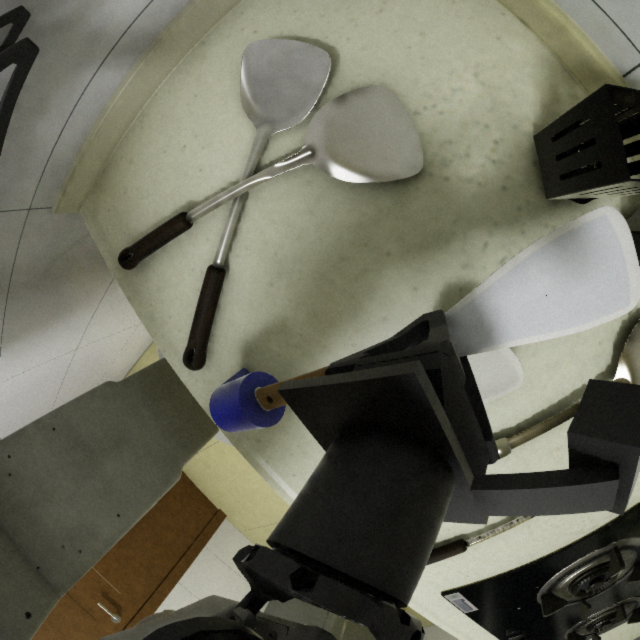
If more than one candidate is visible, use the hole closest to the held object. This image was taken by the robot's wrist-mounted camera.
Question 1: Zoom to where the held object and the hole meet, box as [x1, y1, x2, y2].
[220, 360, 320, 460]
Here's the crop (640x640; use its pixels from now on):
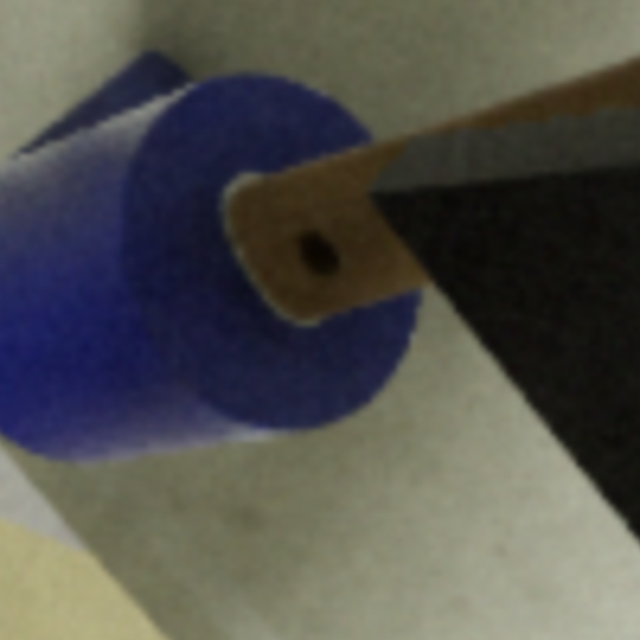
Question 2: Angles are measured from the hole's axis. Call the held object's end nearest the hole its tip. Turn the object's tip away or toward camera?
away
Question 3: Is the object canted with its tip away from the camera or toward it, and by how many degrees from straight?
Tip toward the camera, 11.4°
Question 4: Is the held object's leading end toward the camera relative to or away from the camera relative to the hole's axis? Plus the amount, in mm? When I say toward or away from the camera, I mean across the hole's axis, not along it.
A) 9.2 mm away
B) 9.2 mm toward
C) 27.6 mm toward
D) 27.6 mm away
B
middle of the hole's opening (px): [279, 249]
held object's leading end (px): [258, 257]
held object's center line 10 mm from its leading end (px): [310, 241]
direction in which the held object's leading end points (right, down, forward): [-0.81, 0.36, 0.47]
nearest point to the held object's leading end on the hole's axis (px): [309, 240]
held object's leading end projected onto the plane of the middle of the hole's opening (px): [228, 266]
